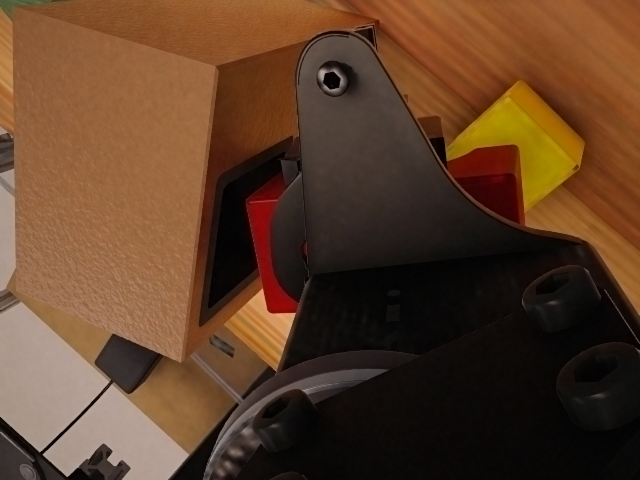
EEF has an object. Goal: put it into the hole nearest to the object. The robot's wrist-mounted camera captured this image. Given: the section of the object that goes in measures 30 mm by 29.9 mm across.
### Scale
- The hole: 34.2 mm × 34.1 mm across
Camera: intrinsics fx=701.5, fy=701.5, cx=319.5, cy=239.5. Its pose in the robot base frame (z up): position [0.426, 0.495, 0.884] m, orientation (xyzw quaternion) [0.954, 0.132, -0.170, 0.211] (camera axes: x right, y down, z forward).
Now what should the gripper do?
Swing the object's rear end 22° down in the image and 5° away from the camera, pivoting on its leading end. Then guide it straight in.

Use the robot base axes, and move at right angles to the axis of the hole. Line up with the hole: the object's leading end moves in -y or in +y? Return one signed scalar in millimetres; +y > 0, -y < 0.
0

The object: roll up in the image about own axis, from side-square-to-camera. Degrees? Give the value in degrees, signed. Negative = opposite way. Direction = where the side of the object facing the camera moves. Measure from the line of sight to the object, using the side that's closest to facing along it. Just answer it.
-18

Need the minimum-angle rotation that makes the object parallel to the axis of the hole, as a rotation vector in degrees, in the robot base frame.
[0, -7, -21]

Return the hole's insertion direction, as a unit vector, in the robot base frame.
[-1.00, 0.00, 0.00]

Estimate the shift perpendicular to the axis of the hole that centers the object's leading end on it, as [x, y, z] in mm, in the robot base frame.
[0.0, -0.1, -0.6]
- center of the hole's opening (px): [248, 227]
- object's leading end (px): [275, 237]
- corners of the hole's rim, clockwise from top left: [223, 186], [286, 149], [267, 259], [207, 311]
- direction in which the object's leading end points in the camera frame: [-0.95, 0.06, 0.31]
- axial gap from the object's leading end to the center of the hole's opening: 8 mm
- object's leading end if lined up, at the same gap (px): [276, 237]
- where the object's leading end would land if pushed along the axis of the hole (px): [247, 227]
